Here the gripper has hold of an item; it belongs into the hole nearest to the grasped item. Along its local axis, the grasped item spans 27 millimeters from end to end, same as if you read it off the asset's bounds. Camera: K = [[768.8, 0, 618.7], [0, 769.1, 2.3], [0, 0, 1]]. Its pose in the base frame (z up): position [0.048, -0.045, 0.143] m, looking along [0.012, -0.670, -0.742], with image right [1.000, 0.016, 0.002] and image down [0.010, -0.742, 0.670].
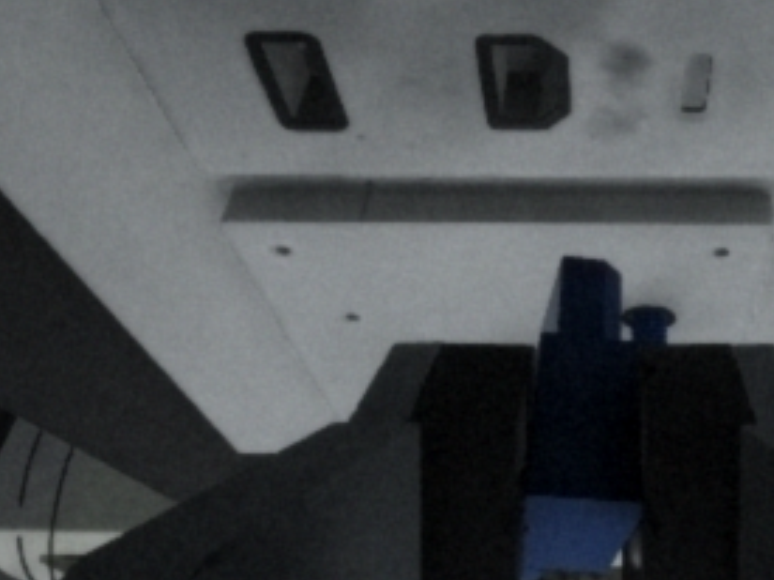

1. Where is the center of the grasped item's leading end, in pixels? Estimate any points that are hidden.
[581, 296]
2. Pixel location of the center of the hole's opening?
[525, 85]
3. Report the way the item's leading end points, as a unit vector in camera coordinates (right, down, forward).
[0.00, -0.63, 0.78]
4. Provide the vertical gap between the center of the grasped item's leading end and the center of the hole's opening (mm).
34.8 mm
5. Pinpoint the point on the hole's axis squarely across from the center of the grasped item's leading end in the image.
[501, 288]
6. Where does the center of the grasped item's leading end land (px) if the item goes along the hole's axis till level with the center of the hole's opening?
[588, 94]
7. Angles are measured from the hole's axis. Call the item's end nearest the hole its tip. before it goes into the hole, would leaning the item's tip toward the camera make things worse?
no
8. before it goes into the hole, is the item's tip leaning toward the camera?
no
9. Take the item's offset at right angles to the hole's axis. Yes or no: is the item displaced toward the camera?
No
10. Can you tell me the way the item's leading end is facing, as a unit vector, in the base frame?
[0.00, -0.06, -1.00]
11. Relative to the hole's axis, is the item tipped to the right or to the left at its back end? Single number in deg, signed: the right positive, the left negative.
-0.3
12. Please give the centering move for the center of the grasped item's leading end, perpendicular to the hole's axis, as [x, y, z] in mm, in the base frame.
[-10.3, 2.0, 0.0]
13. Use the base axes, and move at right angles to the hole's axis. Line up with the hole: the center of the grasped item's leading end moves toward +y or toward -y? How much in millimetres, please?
+y, 2.0 mm
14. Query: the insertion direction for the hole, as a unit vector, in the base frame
[0.00, 0.00, -1.00]
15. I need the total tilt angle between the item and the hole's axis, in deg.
3.3 degrees
